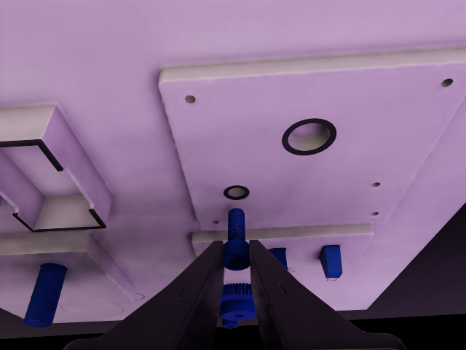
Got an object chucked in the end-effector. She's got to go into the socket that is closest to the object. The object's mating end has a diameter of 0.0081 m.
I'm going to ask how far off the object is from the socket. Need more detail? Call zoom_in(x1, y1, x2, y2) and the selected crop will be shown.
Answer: zoom_in(170, 150, 310, 290)
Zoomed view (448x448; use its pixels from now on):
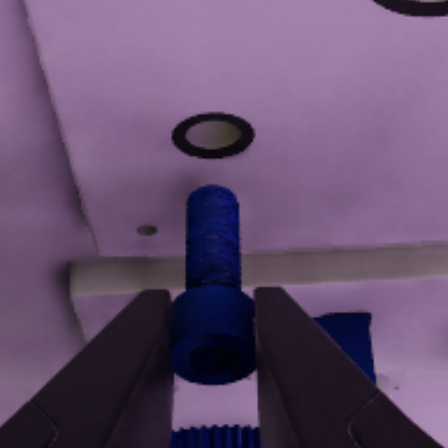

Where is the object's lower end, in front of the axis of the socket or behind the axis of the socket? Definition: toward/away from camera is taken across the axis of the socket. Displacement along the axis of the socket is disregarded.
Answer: Behind

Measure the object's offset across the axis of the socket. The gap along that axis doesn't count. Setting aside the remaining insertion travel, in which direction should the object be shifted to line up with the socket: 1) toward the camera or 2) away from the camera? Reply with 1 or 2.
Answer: 1

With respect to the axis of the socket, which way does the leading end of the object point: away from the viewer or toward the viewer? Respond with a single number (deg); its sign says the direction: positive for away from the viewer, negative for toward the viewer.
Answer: 12

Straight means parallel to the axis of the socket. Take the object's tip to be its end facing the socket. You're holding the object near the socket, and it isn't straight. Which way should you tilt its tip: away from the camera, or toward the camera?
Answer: toward

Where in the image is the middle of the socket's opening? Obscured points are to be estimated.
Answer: [213, 136]

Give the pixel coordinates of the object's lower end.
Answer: [212, 202]

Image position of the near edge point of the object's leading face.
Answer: [212, 184]

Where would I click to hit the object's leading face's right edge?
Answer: [239, 202]

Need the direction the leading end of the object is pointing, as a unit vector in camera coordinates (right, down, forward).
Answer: [0.00, -0.66, 0.75]

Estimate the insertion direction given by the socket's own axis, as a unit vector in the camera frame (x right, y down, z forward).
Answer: [-0.03, -0.80, 0.60]

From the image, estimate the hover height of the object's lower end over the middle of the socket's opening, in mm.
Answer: 9.9 mm

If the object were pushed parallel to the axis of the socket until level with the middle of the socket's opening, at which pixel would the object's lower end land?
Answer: [210, 148]
